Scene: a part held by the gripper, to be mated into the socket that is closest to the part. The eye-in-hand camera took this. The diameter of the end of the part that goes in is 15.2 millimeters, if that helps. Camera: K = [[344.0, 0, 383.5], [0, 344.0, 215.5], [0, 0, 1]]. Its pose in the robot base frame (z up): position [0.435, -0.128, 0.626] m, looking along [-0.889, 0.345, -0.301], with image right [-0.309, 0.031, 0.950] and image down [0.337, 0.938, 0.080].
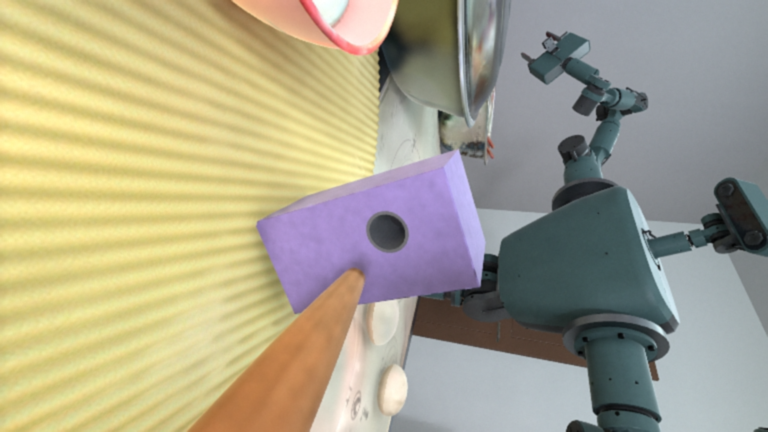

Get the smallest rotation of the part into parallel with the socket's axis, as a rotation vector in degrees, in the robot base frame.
[0, 2, -4]

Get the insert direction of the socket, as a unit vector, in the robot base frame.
[-1.00, 0.02, 0.00]

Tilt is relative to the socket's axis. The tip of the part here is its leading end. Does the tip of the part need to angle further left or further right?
Further right

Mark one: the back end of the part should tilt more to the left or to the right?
left

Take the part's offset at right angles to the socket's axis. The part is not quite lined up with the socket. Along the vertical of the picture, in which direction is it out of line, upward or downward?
Downward

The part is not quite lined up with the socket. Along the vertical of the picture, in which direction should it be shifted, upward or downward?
Upward

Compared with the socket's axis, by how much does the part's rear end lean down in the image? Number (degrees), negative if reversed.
4

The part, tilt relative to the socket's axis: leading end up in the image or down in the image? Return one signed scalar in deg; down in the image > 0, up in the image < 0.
-4

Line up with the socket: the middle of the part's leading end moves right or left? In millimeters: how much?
right, 2.7 mm

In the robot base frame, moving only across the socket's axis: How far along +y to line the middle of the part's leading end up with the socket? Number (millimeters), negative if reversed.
-6.4

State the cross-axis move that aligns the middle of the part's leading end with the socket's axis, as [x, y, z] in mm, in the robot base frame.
[-0.1, -6.4, 2.8]
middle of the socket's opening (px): (387, 232)
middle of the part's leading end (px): (356, 276)
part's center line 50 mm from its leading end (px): (285, 385)
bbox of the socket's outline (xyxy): [369, 214, 405, 249]
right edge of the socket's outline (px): (405, 234)
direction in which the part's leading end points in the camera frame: [0.28, -0.38, 0.88]
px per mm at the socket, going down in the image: 2.1
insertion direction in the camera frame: [0.31, -0.32, 0.90]
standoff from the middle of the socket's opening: 30.1 mm
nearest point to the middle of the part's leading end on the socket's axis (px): (362, 261)
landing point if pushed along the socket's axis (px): (381, 244)
